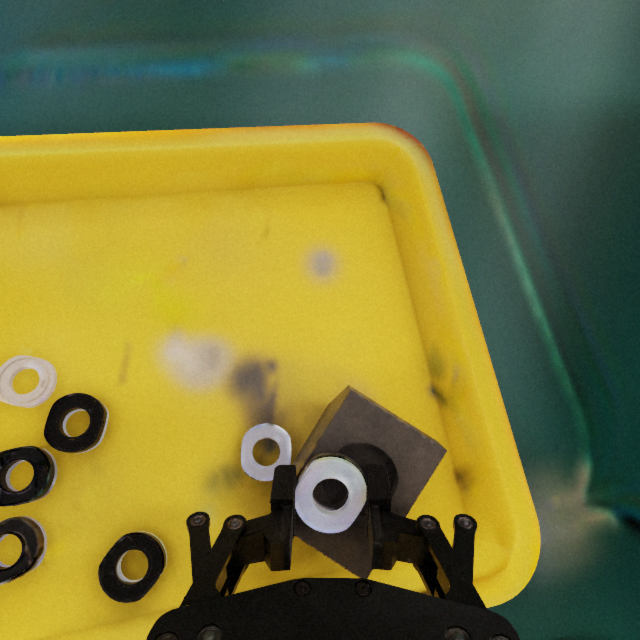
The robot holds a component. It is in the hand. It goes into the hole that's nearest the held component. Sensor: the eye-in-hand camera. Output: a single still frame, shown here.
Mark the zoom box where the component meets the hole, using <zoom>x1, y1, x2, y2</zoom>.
<zoom>210, 330, 480, 600</zoom>
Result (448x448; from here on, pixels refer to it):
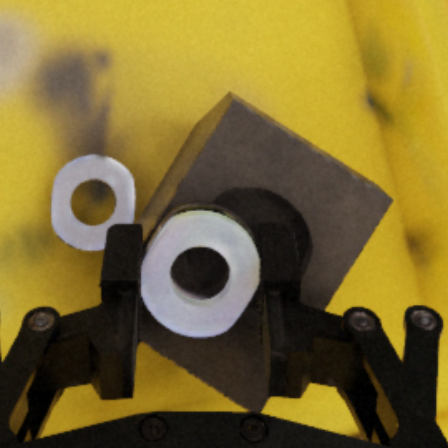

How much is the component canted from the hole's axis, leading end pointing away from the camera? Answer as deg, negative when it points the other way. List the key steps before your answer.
Leading end at (199, 259)
10 mm back along its center line: (200, 277)
If it were straight, that would be at (199, 274)
The difference has a component of 2.5 px away from the camera
At about 4.62 px/mm, that's 2.5 / 4.62 = 0.5 mm
Its tail end leans asin(0.5 / 10) = 3° that way, so its leading end points towards the camera
So: -3
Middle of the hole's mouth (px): (248, 251)
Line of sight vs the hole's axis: 18°
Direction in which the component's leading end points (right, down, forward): [0.00, -0.03, 1.00]
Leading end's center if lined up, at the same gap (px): (249, 256)
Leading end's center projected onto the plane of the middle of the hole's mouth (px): (199, 255)
